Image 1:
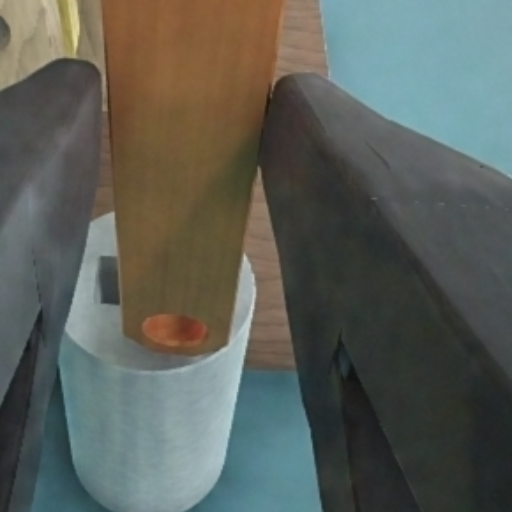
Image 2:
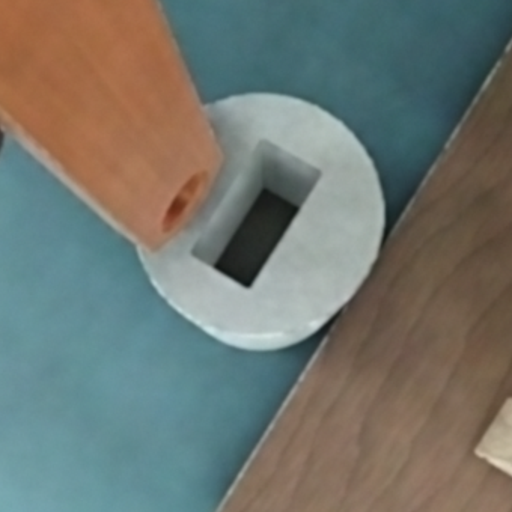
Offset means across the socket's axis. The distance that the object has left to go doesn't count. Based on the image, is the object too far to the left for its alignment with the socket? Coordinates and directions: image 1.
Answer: No

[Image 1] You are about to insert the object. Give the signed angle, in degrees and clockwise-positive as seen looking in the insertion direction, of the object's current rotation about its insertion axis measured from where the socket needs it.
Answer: +4°

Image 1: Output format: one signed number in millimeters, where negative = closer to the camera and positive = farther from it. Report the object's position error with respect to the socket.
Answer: -9.2

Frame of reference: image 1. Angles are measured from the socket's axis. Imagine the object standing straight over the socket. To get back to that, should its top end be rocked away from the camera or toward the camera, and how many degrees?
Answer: Away from the camera, 5 degrees.

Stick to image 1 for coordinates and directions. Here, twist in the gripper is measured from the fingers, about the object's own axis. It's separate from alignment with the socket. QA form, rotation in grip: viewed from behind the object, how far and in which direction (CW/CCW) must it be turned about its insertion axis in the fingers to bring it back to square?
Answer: 4° CCW

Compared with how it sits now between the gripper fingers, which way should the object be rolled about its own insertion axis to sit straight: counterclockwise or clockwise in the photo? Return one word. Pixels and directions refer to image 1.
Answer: counterclockwise

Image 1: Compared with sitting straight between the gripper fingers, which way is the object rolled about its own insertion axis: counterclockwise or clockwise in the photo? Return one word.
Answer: clockwise
